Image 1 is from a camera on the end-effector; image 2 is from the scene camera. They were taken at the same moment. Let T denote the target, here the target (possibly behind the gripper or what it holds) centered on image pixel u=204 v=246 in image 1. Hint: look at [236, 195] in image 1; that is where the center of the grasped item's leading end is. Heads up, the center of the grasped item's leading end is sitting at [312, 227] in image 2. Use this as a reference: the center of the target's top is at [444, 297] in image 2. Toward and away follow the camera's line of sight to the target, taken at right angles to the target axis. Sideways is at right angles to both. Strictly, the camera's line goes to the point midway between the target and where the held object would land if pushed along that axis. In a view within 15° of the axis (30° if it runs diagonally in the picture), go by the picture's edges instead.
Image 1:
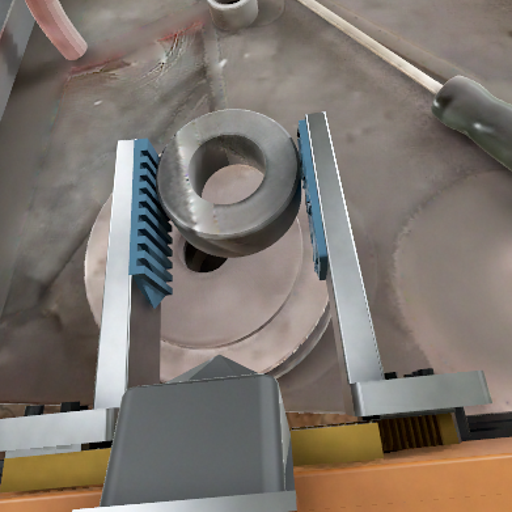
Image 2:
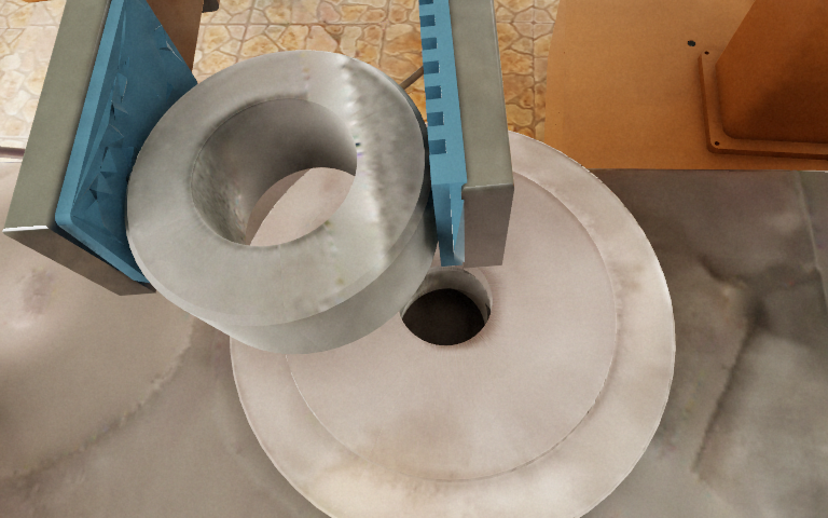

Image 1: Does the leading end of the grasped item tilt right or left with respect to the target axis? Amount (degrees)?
Left, 1 degree
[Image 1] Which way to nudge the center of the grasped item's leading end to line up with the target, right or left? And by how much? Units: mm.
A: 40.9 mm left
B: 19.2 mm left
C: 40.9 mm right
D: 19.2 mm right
B
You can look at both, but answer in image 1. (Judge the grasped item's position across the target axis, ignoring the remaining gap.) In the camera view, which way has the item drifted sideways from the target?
To the right
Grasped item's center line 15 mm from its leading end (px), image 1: [227, 173]
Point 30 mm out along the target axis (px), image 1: [183, 218]
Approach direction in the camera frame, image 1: [0.13, 0.42, 0.90]
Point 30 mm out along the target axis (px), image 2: [439, 244]
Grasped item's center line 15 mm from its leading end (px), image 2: [281, 179]
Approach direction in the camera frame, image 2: [0.08, 0.39, 0.92]
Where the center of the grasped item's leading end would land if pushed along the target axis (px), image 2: [358, 304]
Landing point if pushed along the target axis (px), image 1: [254, 239]
